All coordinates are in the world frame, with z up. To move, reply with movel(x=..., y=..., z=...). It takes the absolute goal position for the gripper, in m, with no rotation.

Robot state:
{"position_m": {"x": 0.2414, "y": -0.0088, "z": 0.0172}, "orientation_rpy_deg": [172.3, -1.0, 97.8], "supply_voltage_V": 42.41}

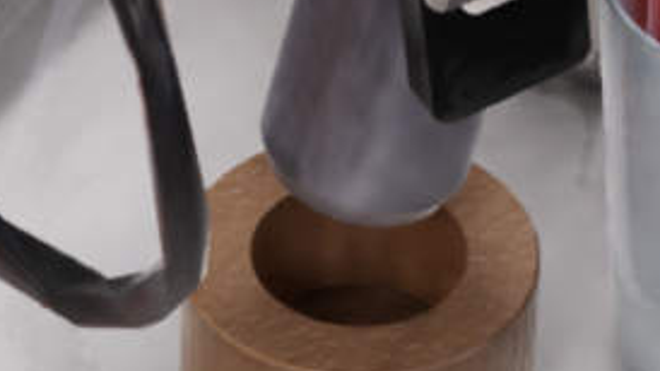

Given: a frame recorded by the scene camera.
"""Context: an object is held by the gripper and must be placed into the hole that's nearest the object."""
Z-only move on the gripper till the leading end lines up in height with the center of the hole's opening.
movel(x=0.2414, y=-0.0088, z=0.0066)
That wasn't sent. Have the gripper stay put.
movel(x=0.2414, y=-0.0088, z=0.0172)
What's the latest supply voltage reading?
42.41 V
